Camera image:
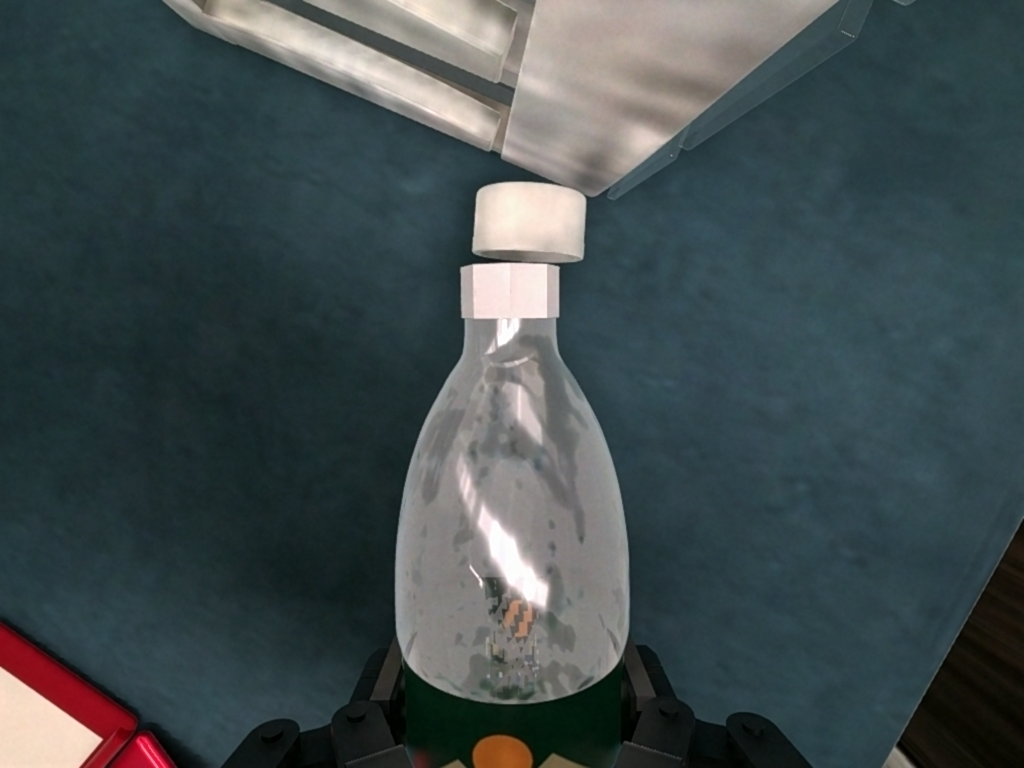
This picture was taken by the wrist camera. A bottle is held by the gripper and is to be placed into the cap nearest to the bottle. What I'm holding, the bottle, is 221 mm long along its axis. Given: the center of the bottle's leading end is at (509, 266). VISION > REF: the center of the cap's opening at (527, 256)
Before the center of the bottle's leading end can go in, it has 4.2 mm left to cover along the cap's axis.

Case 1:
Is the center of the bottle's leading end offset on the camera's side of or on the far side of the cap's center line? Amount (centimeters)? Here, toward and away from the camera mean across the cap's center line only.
Hard to tell from this view: probably between 1.9 cm to the camera's side and 0.8 cm to the camera's side. I'd look again from closer, or from another side.
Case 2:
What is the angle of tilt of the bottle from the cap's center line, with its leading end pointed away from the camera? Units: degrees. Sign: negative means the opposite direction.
-1
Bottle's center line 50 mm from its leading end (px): (511, 445)
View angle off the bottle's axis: 86°
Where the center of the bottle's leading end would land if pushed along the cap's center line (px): (510, 251)
